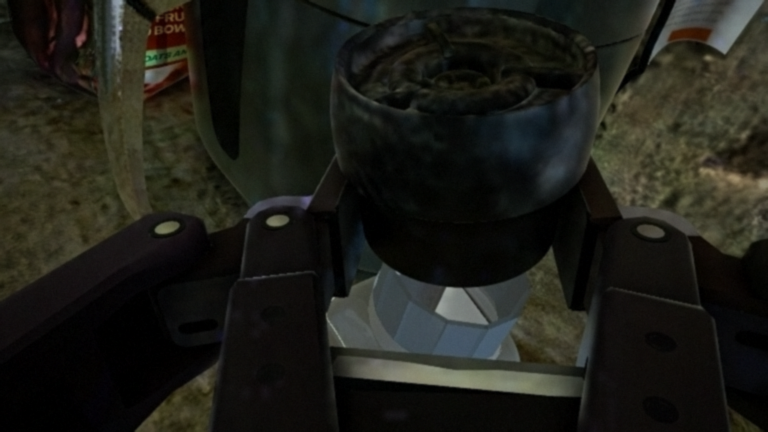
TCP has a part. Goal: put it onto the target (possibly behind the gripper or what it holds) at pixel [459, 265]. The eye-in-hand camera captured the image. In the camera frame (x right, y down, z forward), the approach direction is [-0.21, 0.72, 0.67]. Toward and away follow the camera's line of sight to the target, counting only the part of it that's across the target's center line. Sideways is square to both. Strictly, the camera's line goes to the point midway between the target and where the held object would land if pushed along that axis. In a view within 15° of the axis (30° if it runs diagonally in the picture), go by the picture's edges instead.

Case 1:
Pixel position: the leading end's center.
(456, 217)
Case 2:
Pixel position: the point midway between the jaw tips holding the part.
(456, 173)
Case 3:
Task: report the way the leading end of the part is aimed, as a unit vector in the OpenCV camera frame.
[0.07, 0.74, 0.66]
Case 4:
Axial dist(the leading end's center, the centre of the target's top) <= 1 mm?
No
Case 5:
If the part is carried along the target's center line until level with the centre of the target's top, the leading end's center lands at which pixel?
(435, 266)
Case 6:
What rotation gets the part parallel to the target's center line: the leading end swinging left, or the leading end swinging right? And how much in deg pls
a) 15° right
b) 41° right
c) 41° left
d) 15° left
d
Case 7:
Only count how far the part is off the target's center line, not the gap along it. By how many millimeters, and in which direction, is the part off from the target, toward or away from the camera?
4.1 mm toward the camera
